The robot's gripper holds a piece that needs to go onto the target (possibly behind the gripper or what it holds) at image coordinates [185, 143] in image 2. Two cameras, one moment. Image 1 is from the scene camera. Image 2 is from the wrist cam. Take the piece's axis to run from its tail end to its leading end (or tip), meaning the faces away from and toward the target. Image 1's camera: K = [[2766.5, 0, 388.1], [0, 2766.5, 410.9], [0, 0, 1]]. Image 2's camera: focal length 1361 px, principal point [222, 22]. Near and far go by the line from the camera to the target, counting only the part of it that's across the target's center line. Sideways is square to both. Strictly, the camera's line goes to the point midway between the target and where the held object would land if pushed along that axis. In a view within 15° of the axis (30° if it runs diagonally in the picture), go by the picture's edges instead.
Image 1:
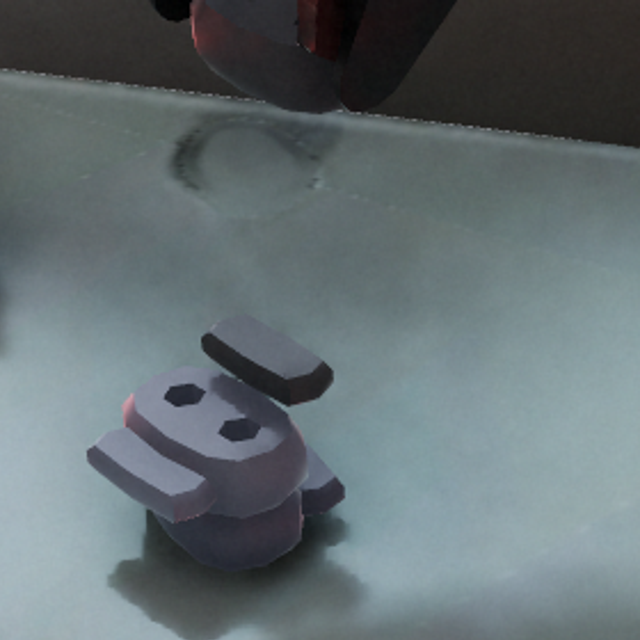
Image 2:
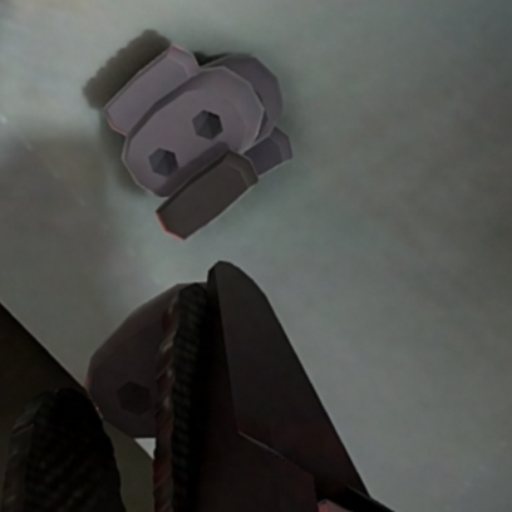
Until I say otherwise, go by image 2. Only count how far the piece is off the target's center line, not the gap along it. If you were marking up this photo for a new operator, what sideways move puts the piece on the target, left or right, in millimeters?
Left, 12.1 mm
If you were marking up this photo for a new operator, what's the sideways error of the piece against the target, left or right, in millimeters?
Right, 12.1 mm
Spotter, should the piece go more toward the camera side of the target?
Yes
